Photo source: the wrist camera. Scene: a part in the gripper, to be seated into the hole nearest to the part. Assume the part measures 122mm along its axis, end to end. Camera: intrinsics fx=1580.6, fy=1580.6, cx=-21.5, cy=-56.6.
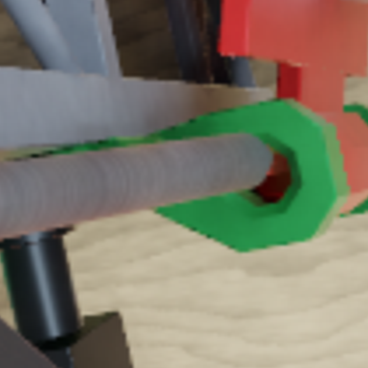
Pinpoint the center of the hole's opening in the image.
(258, 175)

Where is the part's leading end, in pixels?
(264, 157)

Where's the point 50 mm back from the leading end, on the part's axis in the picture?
(42, 193)

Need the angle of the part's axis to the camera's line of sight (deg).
22 deg

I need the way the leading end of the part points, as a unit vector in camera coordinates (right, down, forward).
[0.52, 0.05, 0.85]

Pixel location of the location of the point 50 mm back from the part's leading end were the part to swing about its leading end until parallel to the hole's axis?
(144, 171)

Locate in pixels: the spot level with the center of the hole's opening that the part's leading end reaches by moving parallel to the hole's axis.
(270, 156)

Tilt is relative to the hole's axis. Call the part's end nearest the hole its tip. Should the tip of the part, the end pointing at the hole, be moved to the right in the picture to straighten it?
No

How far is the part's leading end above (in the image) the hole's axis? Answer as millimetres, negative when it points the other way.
2.1

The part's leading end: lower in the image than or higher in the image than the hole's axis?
Higher

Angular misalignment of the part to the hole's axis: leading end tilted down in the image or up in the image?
Up
